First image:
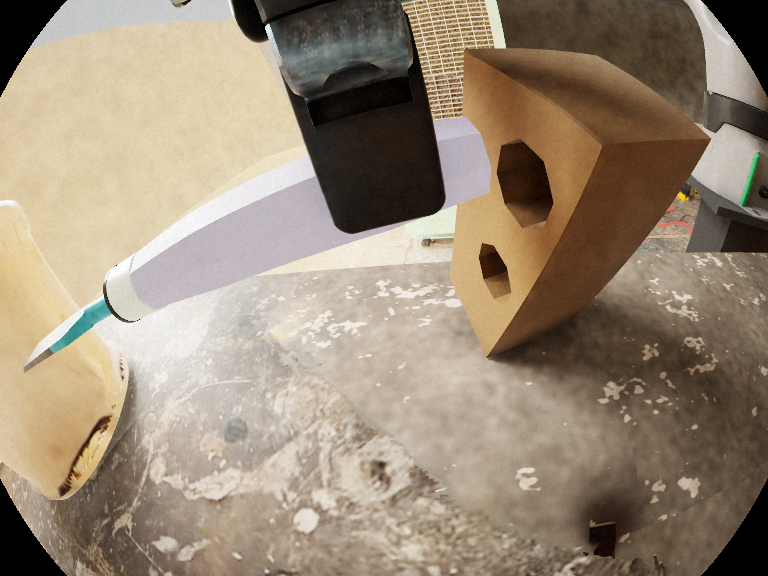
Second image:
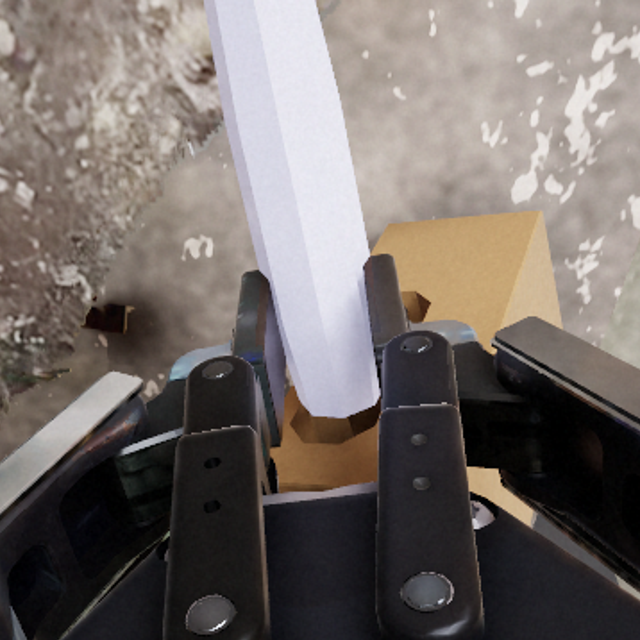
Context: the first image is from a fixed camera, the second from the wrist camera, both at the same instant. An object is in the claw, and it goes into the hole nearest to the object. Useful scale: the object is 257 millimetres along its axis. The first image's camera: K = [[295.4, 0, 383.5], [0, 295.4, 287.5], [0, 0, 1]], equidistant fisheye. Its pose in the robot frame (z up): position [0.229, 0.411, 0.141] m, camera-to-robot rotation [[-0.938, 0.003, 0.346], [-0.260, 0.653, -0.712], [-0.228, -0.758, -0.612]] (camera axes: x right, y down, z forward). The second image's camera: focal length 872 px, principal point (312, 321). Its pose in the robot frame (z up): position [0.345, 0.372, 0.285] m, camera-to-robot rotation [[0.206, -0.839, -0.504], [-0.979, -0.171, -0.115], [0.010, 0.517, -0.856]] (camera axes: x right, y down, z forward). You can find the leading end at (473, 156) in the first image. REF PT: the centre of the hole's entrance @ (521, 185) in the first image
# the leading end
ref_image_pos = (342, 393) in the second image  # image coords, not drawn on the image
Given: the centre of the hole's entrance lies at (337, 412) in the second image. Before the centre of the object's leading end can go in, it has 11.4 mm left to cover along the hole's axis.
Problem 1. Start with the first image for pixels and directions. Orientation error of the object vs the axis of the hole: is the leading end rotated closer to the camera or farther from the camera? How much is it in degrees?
closer, 6 degrees
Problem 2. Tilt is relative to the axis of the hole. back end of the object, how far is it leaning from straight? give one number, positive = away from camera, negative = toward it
+6°
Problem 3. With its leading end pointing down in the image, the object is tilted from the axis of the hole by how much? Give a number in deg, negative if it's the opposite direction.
-1
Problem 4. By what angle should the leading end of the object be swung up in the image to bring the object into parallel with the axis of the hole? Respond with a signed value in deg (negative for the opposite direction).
-1
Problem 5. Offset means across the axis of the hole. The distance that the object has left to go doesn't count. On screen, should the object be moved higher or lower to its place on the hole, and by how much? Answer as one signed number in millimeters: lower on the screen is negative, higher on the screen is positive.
-9.6 mm
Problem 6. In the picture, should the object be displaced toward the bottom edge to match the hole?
Yes
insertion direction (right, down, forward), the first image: [0.95, -0.31, 0.03]
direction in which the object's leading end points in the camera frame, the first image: [0.95, -0.30, -0.07]
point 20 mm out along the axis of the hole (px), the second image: (314, 347)
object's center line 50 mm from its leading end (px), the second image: (299, 191)
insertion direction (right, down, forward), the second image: [0.28, 0.82, 0.50]
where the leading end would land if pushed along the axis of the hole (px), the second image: (354, 430)
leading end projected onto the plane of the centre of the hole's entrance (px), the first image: (511, 149)
